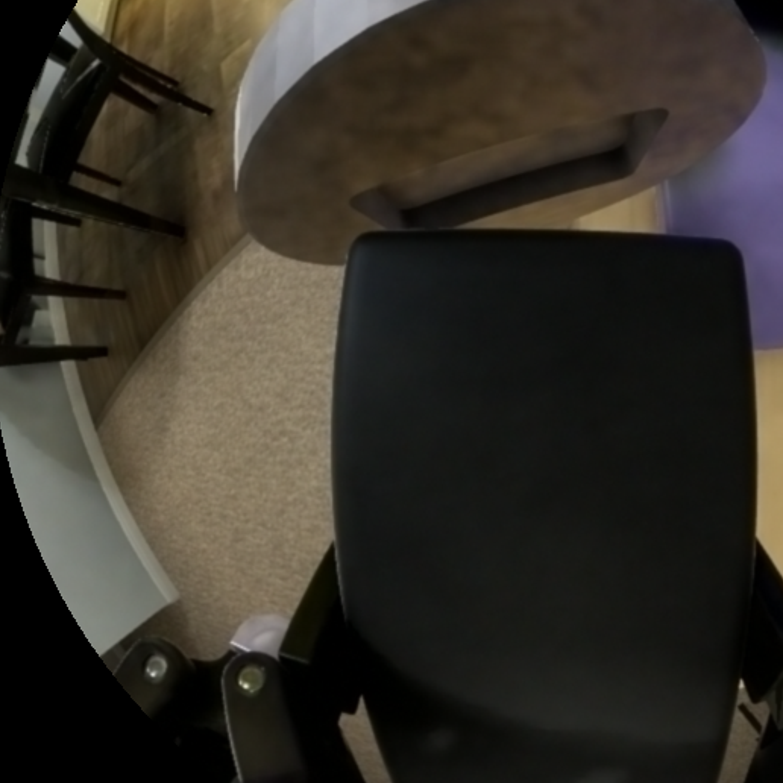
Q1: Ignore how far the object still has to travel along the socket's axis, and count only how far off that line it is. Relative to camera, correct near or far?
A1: Far

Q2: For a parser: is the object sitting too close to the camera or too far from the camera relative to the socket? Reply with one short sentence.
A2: It is too close to the camera.

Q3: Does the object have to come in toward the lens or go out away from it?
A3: out

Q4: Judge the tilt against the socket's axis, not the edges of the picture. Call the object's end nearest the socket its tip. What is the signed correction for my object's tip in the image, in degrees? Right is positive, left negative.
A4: -17°

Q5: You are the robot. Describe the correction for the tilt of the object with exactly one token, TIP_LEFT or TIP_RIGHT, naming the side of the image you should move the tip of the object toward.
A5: TIP_LEFT

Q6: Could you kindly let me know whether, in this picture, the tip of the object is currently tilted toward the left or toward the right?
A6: The tip is tilted toward the right.

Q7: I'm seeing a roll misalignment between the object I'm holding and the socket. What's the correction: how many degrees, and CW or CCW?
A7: 2° CCW

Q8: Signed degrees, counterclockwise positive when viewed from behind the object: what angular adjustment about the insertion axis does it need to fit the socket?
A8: +2

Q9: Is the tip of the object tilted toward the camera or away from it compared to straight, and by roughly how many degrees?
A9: Away from the camera, 13°
